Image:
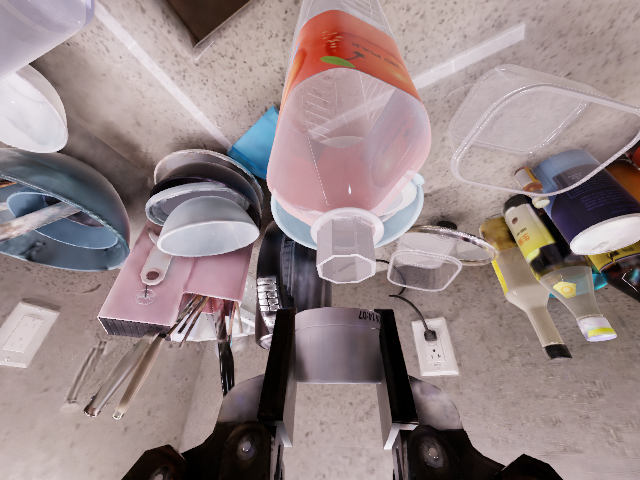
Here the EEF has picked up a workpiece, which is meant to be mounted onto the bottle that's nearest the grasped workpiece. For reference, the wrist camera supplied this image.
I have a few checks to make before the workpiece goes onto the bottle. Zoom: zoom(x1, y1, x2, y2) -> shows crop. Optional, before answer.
zoom(240, 190, 430, 380)
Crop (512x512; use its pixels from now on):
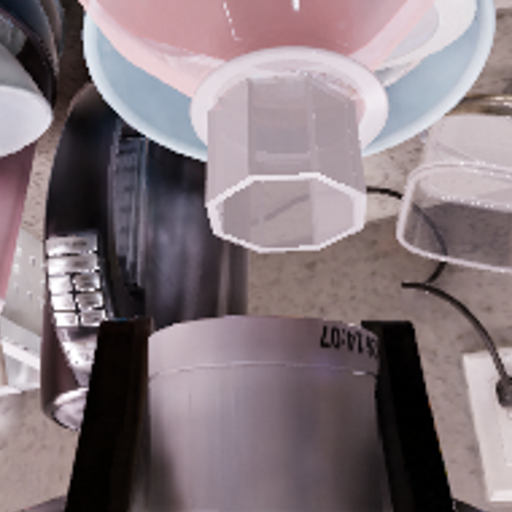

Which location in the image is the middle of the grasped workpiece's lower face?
(262, 341)

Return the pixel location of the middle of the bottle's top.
(286, 216)

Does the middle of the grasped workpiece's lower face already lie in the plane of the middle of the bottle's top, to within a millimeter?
no

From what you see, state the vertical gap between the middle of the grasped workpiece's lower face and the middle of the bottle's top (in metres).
0.020

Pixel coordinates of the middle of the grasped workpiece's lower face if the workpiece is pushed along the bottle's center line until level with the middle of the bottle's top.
(259, 216)

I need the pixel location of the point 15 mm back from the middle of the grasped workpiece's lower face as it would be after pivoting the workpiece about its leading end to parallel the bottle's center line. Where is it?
(265, 458)

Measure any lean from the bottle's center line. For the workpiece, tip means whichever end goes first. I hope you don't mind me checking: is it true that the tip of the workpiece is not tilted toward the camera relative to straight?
No

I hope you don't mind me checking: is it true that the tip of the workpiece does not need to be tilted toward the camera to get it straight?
Yes

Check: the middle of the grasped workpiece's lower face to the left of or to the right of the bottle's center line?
left

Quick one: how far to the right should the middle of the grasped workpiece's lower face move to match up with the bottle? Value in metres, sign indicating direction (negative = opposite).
0.004
